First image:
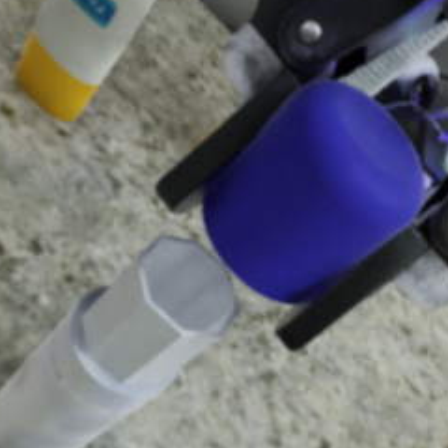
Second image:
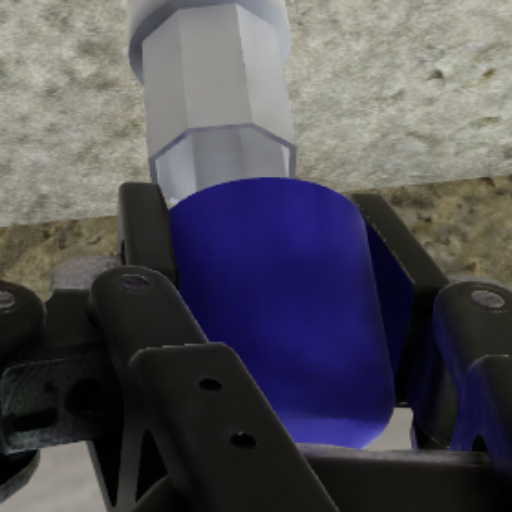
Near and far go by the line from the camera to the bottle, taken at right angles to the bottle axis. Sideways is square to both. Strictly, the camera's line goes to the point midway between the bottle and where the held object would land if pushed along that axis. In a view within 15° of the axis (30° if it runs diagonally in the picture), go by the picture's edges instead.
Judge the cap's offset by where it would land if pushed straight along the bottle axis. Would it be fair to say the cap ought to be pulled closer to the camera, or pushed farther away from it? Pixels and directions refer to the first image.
pulled
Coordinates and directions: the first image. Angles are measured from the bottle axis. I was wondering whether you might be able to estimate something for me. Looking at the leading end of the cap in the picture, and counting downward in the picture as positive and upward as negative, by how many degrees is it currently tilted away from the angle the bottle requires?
+2°
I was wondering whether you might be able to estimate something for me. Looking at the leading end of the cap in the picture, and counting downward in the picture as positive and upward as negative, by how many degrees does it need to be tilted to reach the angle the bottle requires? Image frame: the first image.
-2°
